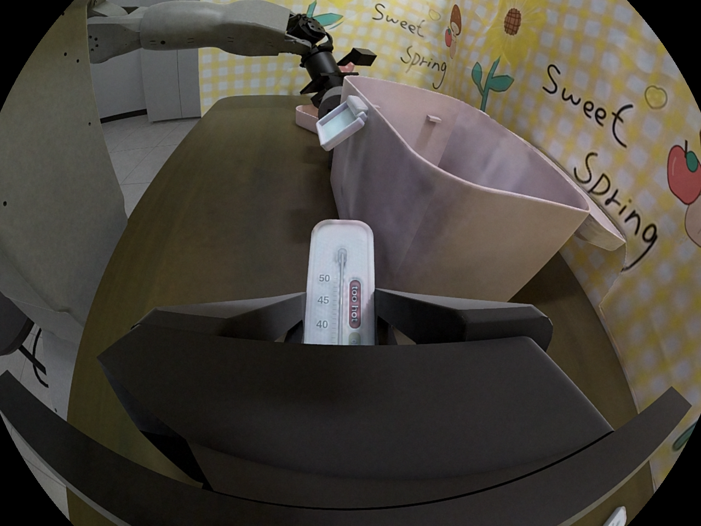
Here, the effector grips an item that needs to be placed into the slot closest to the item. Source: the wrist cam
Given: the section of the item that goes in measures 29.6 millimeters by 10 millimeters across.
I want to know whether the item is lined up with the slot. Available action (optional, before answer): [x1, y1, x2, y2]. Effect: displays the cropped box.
[180, 50, 550, 420]
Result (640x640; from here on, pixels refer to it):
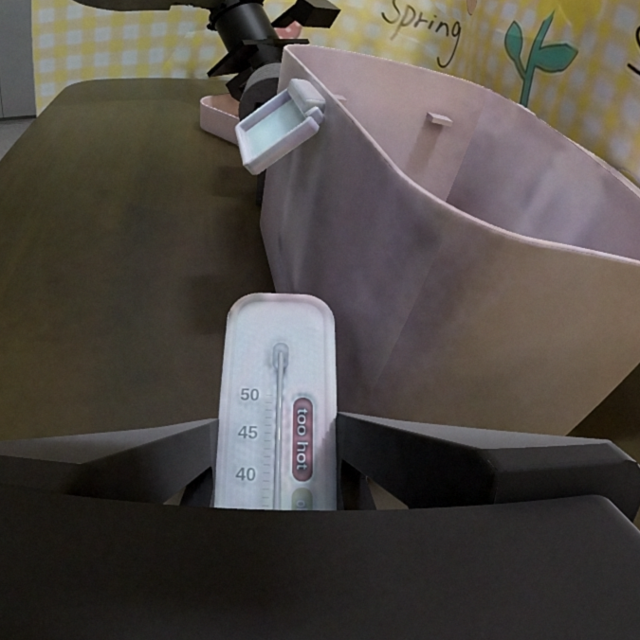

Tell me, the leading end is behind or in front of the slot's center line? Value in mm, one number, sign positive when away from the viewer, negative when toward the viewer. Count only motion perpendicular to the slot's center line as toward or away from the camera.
-8.9

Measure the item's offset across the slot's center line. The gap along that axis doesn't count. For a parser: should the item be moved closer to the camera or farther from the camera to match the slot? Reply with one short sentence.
It should be moved farther from the camera.
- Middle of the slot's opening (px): [275, 111]
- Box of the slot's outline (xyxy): [252, 101, 299, 122]

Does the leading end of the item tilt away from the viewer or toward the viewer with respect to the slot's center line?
Toward
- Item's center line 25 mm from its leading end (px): [278, 380]

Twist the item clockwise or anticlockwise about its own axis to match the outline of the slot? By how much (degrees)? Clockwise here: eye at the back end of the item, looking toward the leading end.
7° clockwise

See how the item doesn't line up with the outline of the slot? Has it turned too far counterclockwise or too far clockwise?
counterclockwise
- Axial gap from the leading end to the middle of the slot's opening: 211.9 mm
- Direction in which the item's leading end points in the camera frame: [0.01, -0.91, 0.42]
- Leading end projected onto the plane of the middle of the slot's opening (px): [286, 100]
